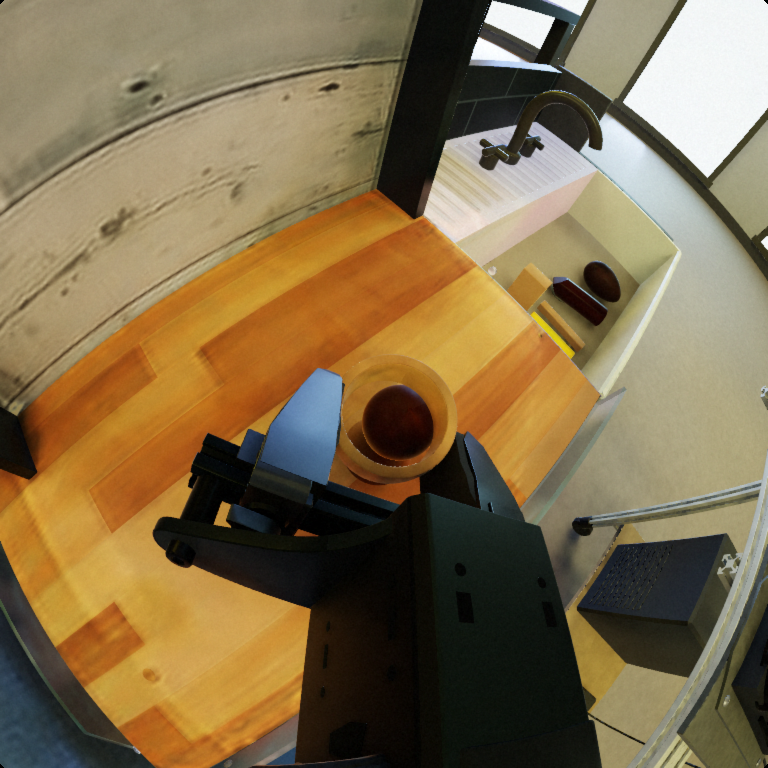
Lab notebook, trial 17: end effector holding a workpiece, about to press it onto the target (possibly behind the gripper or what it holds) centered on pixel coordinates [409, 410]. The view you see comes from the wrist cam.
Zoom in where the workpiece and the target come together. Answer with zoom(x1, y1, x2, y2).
zoom(290, 360, 460, 530)
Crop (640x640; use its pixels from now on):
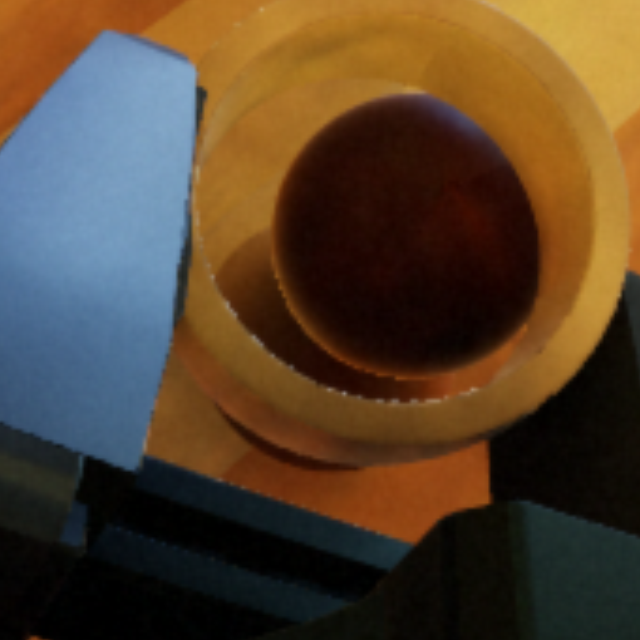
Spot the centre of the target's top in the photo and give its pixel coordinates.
(451, 188)
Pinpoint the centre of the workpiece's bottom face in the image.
(366, 247)
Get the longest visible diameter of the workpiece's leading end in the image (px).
439 px
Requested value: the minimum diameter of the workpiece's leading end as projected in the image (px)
415 px
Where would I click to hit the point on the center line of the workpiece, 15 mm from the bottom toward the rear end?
(399, 200)
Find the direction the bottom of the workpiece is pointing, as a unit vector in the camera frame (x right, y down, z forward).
[-0.17, 0.36, 0.92]
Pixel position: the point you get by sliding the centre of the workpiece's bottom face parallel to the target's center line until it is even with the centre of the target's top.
(360, 255)
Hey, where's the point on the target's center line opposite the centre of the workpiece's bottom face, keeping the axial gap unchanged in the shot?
(459, 179)
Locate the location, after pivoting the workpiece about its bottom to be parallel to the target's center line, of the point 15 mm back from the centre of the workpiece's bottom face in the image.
(400, 198)
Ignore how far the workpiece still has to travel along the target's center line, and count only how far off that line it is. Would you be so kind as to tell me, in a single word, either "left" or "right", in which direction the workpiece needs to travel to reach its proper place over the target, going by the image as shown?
right
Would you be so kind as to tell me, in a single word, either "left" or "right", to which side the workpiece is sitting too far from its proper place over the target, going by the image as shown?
left
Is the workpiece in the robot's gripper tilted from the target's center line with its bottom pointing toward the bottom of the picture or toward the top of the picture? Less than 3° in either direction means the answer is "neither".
neither
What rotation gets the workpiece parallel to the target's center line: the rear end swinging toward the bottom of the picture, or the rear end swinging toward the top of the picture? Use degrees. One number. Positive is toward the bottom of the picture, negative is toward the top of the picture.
-1
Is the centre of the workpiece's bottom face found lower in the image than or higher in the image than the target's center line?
Lower
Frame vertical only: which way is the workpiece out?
Toward the bottom
